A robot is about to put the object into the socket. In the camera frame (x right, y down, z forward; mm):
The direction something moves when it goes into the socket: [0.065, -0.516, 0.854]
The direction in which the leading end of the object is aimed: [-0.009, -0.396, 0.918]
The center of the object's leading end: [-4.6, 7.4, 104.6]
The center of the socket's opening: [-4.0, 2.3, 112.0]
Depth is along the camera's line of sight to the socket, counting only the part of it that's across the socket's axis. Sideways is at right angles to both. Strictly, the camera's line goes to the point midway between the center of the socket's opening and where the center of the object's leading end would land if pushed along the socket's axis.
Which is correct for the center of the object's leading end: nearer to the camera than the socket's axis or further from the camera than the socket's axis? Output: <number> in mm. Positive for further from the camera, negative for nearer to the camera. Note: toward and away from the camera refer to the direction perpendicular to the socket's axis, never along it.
0.5
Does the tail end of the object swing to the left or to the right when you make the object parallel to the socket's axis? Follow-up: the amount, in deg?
left, 3°
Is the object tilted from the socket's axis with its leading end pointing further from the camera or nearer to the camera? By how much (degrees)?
further, 8°
